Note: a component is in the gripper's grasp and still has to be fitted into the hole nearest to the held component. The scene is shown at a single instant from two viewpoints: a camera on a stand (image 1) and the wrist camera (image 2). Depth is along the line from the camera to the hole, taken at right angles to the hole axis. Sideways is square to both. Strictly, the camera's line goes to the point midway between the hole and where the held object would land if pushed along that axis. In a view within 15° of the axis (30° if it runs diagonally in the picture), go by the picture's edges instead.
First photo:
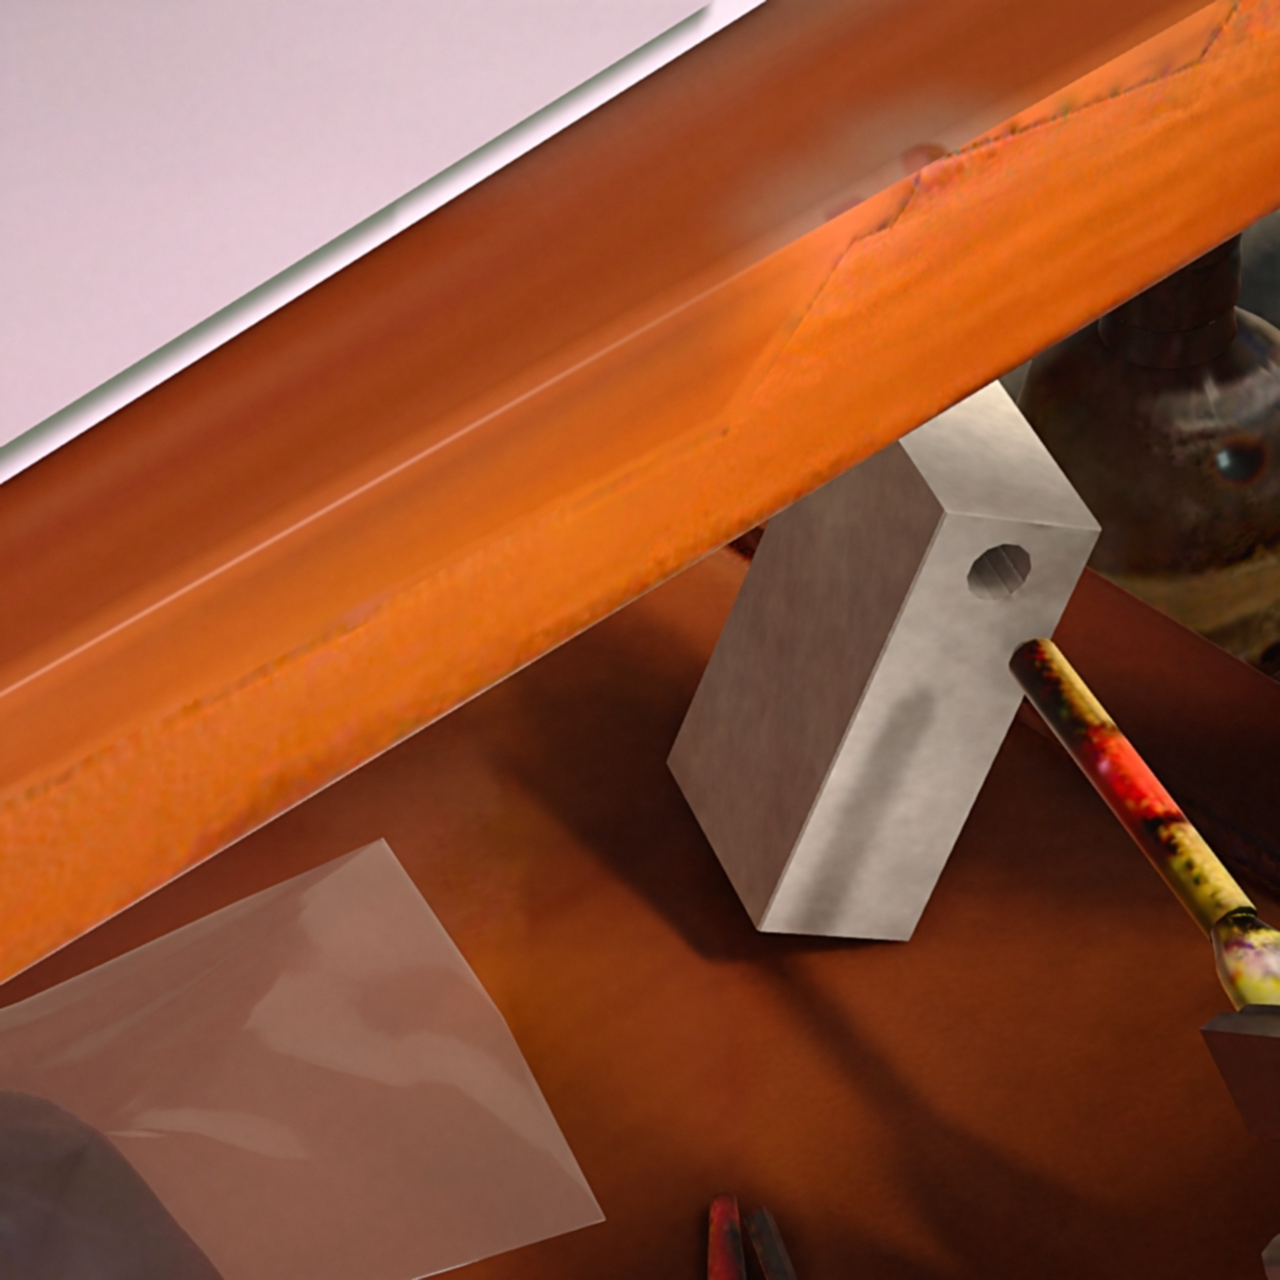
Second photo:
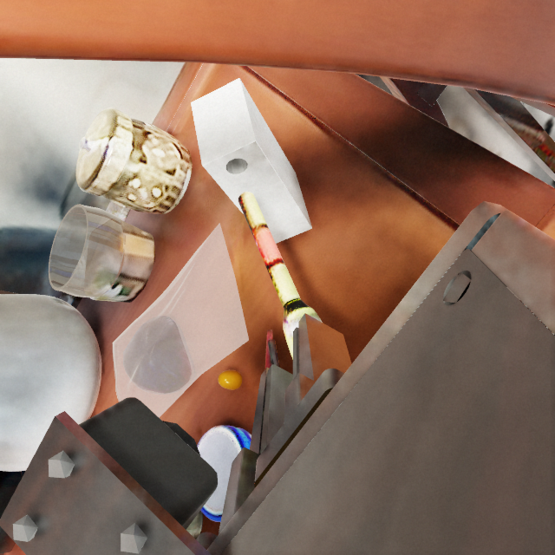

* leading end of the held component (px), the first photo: (1026, 651)
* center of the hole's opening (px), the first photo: (999, 572)
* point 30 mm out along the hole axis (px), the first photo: (1086, 703)
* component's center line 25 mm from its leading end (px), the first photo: (1117, 772)
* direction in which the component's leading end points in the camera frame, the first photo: [-0.43, -0.64, 0.64]
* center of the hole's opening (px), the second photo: (236, 166)
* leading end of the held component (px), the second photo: (244, 195)
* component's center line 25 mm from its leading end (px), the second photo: (264, 241)
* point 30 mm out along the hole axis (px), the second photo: (249, 221)
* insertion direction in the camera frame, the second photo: [-0.21, -0.84, 0.50]
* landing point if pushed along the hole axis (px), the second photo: (239, 171)
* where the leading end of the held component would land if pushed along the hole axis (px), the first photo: (987, 592)

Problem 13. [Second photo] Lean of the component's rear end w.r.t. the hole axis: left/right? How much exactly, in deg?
8 degrees right

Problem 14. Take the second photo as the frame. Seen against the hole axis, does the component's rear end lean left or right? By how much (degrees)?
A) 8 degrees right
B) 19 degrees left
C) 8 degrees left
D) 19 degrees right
A

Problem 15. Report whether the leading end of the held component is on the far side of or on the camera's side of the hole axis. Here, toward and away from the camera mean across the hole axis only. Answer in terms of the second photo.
far side

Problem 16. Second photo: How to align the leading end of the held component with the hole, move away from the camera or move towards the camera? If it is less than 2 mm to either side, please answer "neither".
towards

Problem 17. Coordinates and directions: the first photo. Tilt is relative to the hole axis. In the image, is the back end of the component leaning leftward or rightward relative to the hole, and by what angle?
Rightward, 3°

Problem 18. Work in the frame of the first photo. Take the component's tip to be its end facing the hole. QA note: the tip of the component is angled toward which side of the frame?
Left
